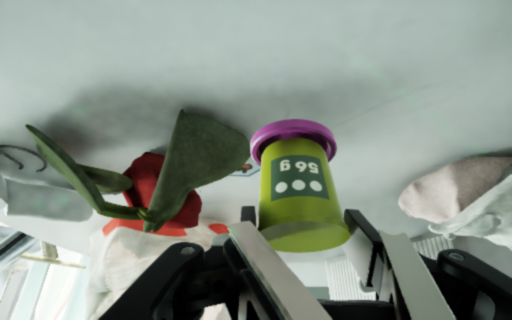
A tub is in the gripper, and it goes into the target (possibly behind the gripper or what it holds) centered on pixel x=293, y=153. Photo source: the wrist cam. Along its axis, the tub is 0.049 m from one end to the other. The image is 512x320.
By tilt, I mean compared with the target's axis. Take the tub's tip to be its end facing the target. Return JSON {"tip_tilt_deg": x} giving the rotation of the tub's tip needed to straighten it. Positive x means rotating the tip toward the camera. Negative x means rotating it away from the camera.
{"tip_tilt_deg": 2}
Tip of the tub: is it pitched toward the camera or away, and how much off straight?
Away, 2°
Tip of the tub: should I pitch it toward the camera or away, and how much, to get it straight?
Toward, 2°
